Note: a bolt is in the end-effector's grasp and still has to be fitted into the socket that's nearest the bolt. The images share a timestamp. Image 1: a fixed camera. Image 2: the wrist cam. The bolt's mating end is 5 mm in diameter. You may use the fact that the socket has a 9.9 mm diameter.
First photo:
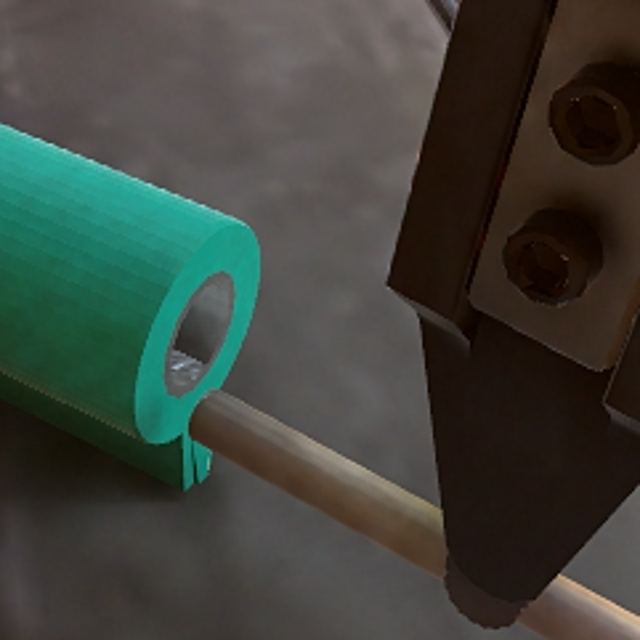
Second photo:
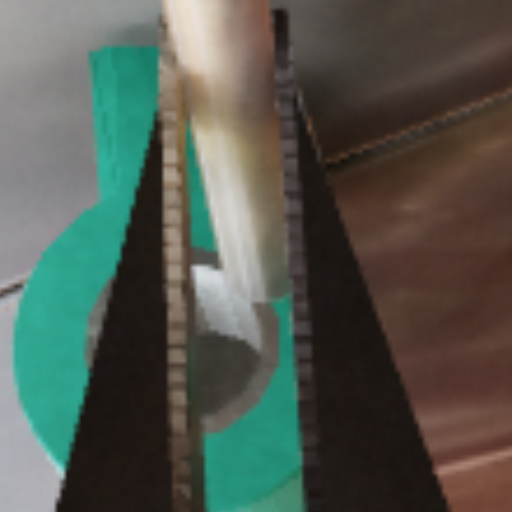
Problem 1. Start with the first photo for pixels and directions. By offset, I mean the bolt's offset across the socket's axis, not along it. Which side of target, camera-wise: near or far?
Near.
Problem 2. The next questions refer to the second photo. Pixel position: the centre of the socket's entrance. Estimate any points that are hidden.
(182, 340)
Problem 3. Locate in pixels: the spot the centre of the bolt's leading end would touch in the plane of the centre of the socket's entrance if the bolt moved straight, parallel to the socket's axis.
(269, 285)
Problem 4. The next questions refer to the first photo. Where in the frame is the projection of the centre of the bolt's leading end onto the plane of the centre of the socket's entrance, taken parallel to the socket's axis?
(164, 394)
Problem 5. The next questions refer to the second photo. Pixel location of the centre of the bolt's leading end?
(264, 266)
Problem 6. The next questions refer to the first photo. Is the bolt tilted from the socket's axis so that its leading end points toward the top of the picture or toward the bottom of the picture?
Up
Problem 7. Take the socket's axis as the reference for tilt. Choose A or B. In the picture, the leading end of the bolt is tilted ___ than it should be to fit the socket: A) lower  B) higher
B
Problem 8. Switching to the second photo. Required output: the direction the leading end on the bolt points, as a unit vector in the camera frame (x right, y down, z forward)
[0.16, 0.47, 0.87]
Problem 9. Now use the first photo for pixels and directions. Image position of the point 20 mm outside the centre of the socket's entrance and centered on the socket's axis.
(404, 426)
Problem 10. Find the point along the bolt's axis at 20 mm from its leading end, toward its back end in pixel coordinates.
(406, 525)
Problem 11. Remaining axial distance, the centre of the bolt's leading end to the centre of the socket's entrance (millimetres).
4 mm
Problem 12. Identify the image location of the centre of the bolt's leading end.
(201, 412)
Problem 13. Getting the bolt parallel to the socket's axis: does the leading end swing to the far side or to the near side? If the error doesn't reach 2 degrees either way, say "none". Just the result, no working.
none
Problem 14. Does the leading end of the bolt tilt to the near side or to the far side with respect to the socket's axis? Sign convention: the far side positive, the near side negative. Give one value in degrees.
-1.2
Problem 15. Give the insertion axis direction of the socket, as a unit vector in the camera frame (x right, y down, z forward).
[-0.82, -0.33, 0.46]
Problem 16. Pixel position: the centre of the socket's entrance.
(200, 334)
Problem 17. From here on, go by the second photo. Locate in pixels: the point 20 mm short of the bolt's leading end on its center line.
(238, 130)
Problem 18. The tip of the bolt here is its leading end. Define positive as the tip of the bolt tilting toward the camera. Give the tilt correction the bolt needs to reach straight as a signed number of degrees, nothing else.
-2.8
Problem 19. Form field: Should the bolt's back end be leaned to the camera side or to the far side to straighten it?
The back end should be leaned 2.8° to the camera side.
